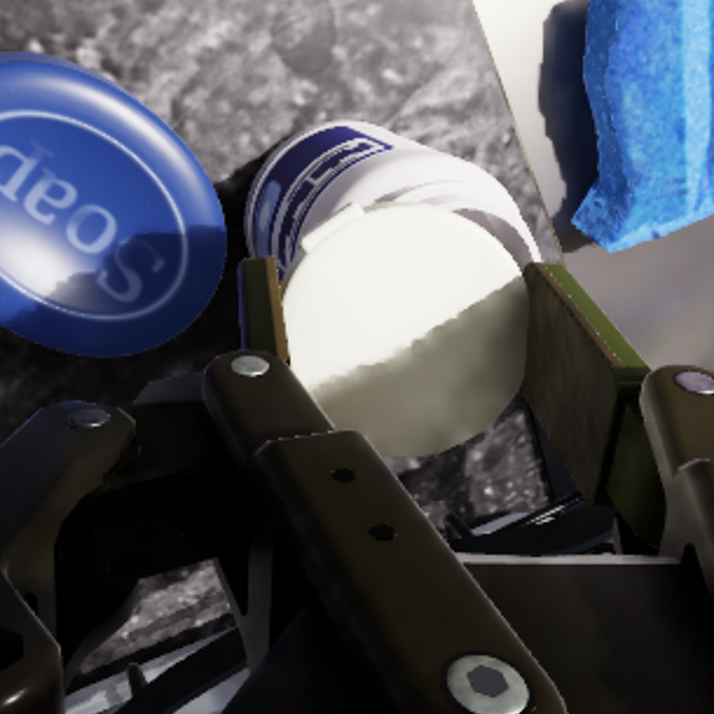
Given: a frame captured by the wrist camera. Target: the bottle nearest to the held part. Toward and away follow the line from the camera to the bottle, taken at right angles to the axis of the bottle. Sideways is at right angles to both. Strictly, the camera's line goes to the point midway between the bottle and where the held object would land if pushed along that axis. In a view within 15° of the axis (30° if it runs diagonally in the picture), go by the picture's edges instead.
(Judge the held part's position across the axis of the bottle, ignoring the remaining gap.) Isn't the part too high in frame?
No
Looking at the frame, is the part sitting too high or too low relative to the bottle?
Too low
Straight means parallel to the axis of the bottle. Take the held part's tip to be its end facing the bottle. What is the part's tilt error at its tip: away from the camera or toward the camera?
The tip is off by 14.1° away from the camera.
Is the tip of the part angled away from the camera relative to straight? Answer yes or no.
yes
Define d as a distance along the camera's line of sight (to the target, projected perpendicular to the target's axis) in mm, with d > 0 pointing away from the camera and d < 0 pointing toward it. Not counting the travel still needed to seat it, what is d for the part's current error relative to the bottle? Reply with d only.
-14
